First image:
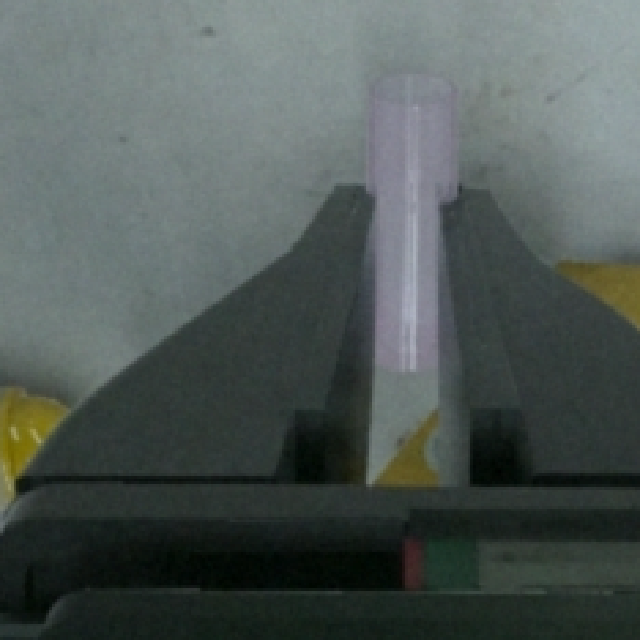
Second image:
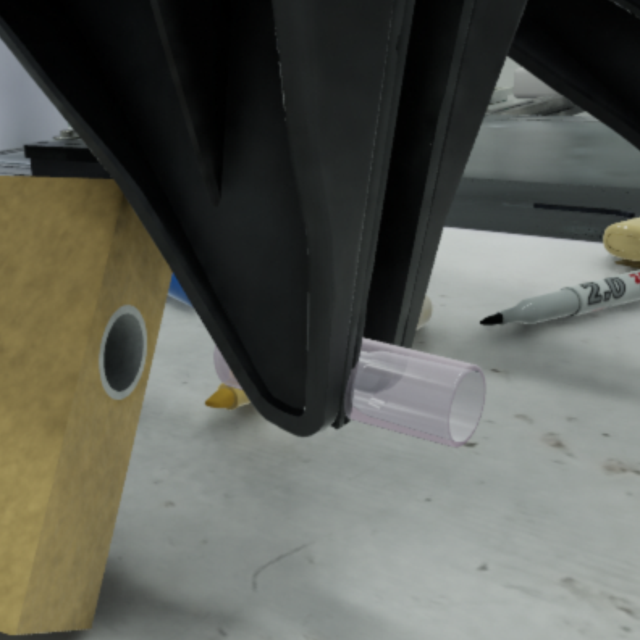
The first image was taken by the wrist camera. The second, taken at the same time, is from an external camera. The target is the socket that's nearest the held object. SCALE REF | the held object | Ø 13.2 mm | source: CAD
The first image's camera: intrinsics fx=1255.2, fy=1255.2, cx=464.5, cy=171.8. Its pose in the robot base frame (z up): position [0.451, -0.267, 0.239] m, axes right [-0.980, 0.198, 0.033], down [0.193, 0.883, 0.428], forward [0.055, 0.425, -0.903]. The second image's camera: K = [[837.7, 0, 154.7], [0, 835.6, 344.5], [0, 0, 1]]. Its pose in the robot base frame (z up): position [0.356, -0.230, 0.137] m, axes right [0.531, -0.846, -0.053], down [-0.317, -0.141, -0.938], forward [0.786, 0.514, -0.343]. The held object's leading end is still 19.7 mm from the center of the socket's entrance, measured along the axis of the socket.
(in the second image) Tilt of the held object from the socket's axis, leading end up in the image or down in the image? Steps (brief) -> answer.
Leading end at [238, 348]
30 mm back along its center line: [400, 389]
If it were straight, that would be at [422, 371]
The difference has a component of 20.8 px down in the image
At about 6.77 px/mm, that's 20.8 / 6.77 = 3.1 mm
Its back end leans asin(3.1 / 30) = 6° that way, so its leading end points up in the image
So: Up
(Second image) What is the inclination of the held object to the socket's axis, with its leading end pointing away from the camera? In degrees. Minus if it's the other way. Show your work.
If it were straight, the held object would be seen about 69° from end-on
It's seen about 52° from end-on
Its back end leans 69 - 52 = 17° towards the camera, so its leading end points away from the camera
So: 17
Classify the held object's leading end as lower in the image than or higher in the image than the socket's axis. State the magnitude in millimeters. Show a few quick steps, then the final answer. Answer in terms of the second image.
Leading end at [238, 348], socket at [124, 352]
Gap along the axis ≈ 19.7 mm
Pushed straight in, it lands at [136, 335]
Its miss has a component of 18.5 px up in the image
Scale that way ≈ 5.65 px/mm
Offset = 18.5 / 5.65 = 3.3 mm
So: 3.3 mm higher
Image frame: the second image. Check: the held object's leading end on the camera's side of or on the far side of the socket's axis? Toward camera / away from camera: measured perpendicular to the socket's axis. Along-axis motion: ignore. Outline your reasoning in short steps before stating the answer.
The second image: leading end at [238, 348], socket at [124, 352]
The first image: leading end at [409, 347], socket at [477, 439]
Let g be the gap along the axis, d the offset away from the second image's camera, and s the offset downward in the second image
s ≈ -3.3 mm
In the second image it looks 18.9 mm out along the axis: 0.87 g + 0.49 d + 0.01 s = 18.9
In the first image it looks -4.8 mm across the axis (right is positive): -0.85 d + 0.53 s = -4.8
Solving: g = 19.7 mm, d = 3.6 mm
So: Far side
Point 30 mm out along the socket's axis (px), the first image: [420, 273]
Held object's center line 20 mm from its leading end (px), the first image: [411, 224]
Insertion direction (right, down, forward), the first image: [0.27, 0.87, 0.42]
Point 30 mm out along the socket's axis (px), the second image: [288, 375]
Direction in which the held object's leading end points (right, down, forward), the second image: [-0.70, -0.20, 0.68]
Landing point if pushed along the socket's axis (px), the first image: [447, 453]
